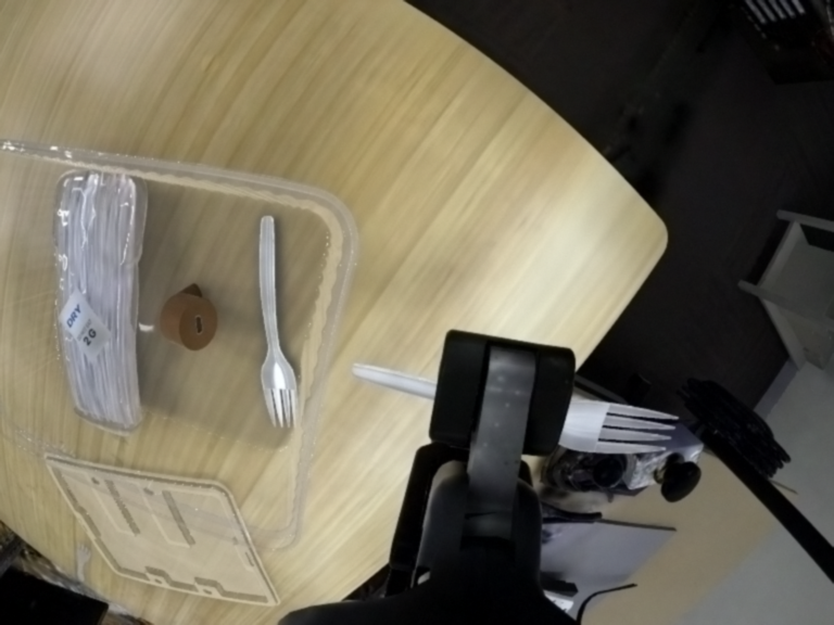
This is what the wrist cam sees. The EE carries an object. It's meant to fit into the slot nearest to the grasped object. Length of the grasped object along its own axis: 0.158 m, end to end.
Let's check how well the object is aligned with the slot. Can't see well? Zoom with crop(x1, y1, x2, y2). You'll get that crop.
crop(150, 150, 470, 470)
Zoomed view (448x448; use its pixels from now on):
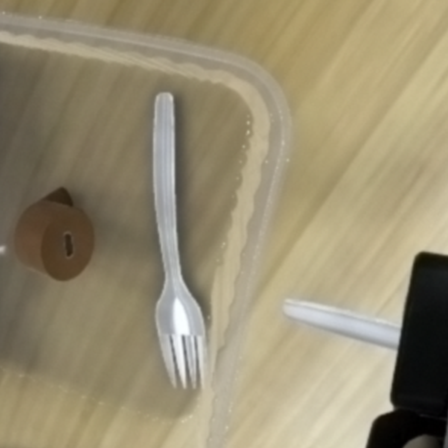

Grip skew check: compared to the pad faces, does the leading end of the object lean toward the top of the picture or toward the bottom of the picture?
down

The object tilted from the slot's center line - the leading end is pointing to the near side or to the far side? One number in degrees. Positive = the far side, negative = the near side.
0

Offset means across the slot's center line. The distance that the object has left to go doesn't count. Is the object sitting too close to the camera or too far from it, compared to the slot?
Too far
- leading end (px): [283, 307]
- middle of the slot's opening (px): [68, 244]
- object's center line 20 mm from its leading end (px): [334, 320]
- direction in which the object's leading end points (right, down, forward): [-0.94, -0.16, 0.29]
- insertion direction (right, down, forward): [-0.94, -0.18, 0.30]
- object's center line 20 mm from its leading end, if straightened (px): [333, 321]
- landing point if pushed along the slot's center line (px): [72, 245]
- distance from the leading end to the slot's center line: 2 mm
